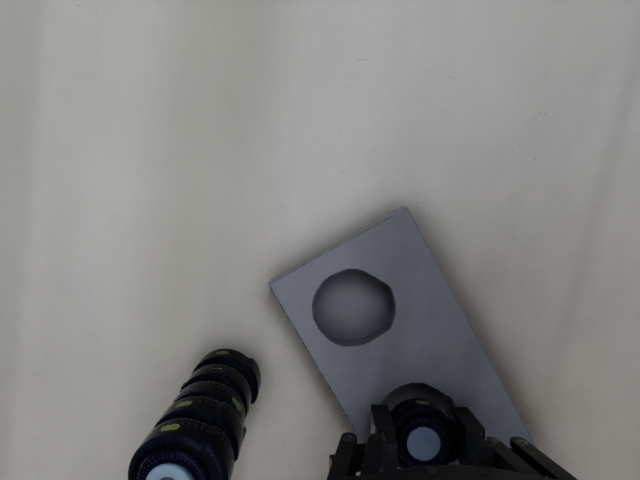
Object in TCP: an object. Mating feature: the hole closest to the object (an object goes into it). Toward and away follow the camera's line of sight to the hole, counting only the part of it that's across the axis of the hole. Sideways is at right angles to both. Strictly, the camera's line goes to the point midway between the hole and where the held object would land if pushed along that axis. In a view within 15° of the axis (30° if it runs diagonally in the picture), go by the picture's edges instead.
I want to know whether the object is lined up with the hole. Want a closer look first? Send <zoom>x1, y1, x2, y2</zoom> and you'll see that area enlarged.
<zoom>300, 300, 480, 480</zoom>
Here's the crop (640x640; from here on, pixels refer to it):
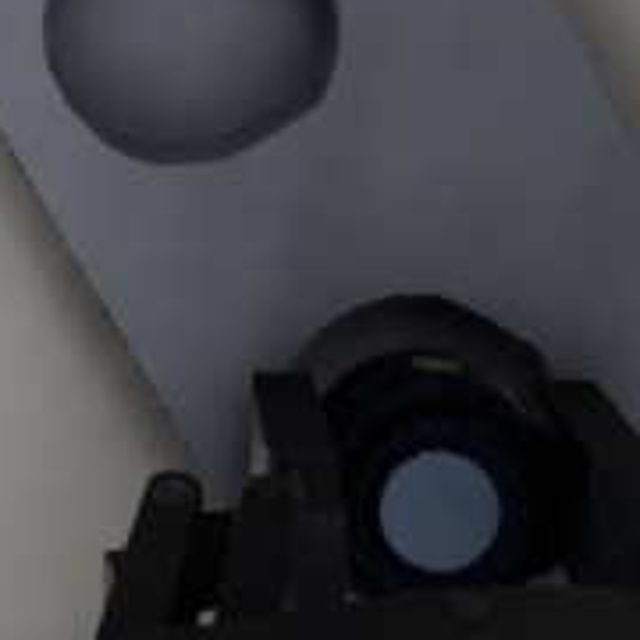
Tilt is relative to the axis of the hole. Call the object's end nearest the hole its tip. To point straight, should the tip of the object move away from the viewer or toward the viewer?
toward
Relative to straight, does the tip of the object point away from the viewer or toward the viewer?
away
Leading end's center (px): (424,464)
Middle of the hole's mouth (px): (417,424)
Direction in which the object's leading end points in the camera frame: [0.02, 0.00, 1.00]
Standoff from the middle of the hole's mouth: 3.3 mm
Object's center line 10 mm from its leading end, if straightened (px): (443,514)
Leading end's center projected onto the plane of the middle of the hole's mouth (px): (418,449)
